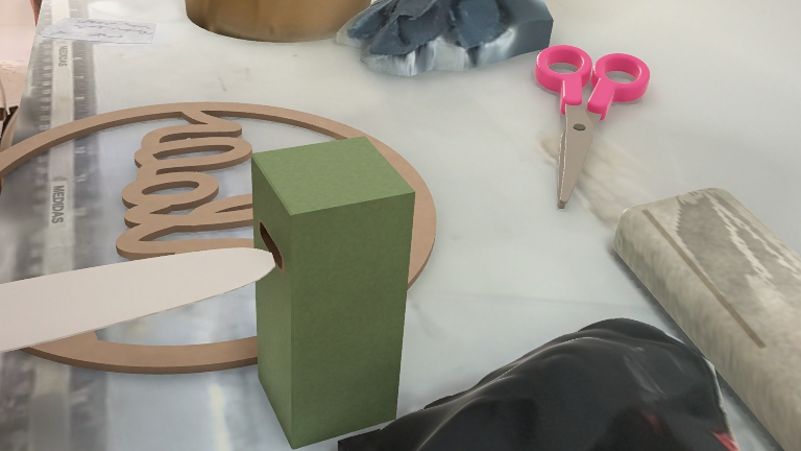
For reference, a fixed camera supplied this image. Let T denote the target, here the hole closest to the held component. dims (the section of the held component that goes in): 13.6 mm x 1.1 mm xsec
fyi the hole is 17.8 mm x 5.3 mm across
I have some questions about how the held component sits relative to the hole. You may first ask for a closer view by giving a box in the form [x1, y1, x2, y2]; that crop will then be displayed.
[40, 110, 350, 420]
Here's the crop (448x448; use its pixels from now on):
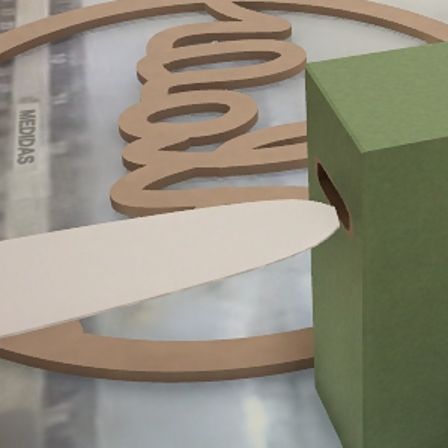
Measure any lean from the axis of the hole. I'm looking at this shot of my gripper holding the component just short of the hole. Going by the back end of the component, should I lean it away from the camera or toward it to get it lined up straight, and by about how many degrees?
Toward the camera, 9°
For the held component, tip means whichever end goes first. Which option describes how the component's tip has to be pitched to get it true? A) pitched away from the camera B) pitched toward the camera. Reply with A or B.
A
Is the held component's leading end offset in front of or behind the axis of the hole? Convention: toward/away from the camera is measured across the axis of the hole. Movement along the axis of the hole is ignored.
in front
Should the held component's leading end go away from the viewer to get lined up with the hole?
yes
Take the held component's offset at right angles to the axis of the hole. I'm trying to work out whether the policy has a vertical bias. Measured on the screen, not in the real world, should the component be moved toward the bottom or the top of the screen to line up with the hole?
Top
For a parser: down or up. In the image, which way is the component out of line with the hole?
down
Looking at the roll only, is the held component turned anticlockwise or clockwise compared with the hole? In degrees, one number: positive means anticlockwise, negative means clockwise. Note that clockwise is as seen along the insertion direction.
-13
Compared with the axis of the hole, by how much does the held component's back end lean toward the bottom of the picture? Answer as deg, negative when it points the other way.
1
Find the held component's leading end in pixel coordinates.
(337, 216)
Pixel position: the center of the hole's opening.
(333, 196)
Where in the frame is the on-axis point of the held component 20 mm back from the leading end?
(215, 242)
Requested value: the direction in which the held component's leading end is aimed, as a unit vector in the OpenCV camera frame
[0.95, -0.20, 0.25]
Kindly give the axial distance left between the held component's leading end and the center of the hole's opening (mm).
3
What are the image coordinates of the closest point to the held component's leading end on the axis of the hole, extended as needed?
(317, 199)
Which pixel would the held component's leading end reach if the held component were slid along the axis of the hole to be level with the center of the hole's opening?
(353, 213)
